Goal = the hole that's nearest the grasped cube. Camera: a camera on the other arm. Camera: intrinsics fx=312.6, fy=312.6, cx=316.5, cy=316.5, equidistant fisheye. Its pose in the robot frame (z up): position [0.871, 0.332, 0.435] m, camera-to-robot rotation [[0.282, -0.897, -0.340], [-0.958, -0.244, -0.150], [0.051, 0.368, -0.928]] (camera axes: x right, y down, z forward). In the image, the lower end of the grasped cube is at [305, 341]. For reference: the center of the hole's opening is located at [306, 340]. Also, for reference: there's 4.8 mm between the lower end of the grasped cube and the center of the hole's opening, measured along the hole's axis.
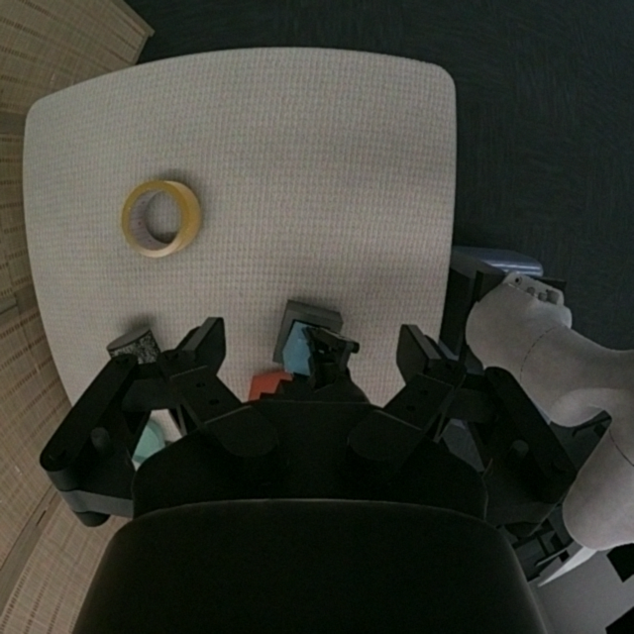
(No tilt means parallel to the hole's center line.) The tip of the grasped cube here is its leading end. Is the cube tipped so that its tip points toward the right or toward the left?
Its tip points toward the left.

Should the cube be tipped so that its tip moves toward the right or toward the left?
Its tip should move toward the right.

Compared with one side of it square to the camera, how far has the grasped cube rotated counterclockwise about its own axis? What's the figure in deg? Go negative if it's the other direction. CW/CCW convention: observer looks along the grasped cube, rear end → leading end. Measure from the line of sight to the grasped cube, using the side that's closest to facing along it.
-33

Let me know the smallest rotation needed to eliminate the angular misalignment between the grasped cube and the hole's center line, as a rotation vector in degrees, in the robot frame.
[-6, 1, 0]

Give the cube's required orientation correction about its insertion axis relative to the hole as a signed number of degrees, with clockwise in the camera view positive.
-6°

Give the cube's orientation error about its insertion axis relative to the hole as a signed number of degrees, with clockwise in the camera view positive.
6°

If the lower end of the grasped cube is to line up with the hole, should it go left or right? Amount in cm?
Right, 0.13 cm

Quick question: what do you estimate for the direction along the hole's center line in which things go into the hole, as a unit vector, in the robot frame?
[0.00, 0.00, -1.00]

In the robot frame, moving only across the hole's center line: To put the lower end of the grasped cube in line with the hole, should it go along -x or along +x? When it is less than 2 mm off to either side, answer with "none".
none

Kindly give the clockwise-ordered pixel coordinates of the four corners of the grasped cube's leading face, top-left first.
[295, 321], [329, 331], [315, 361], [282, 351]

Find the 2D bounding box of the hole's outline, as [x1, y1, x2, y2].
[283, 318, 330, 360]

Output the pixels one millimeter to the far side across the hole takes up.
0.6

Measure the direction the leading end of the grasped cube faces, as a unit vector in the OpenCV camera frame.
[-0.14, -0.41, 0.90]

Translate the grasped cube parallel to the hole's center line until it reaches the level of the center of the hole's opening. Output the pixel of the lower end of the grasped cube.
[305, 340]

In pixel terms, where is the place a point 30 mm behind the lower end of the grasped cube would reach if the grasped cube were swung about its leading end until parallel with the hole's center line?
[306, 351]
